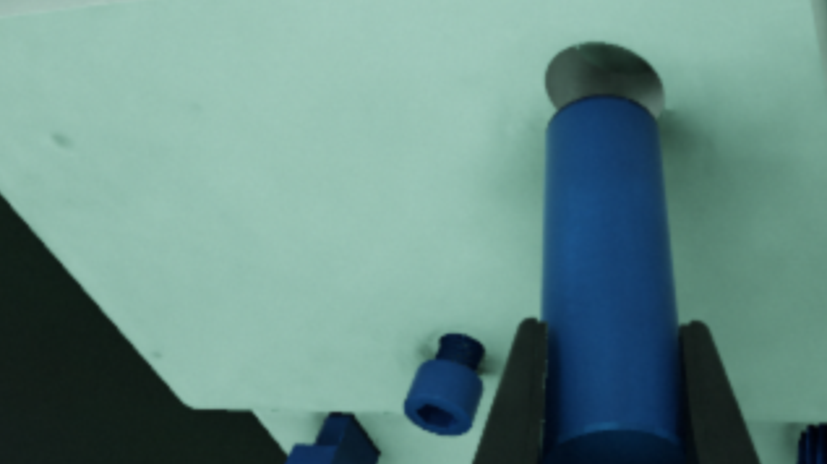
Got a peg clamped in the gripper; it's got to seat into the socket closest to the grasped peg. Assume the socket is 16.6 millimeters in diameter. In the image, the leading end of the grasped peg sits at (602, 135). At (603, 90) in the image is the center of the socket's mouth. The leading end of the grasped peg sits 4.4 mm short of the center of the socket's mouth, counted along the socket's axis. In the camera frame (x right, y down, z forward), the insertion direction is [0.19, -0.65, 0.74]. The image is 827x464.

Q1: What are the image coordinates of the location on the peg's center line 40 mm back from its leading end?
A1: (611, 384)

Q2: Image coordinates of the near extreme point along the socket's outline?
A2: (616, 46)

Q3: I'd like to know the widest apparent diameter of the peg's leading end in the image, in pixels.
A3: 115 px

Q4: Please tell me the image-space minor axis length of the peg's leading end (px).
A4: 84 px

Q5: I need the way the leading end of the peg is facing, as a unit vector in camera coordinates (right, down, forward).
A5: [-0.03, -0.65, 0.76]

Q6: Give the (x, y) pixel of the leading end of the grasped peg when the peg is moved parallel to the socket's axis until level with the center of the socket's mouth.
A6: (608, 114)

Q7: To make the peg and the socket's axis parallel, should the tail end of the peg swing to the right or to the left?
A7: Left

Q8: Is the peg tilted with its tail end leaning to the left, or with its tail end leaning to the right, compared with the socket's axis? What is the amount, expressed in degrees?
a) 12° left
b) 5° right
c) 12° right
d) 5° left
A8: c

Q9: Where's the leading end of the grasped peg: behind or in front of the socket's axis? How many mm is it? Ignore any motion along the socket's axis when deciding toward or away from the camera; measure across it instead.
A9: Behind, 4.1 mm

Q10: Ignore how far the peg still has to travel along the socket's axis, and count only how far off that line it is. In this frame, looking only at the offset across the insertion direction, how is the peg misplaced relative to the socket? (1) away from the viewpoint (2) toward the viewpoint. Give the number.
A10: 1

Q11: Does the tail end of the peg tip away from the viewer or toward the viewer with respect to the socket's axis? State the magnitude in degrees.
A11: Toward, 4°

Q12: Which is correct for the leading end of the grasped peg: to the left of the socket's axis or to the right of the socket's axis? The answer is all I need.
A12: Right

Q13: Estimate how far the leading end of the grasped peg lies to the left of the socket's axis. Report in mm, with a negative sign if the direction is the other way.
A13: -1.5

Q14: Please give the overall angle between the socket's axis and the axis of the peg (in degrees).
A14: 13°

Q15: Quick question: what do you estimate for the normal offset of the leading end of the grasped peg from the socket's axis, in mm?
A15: 4.3 mm
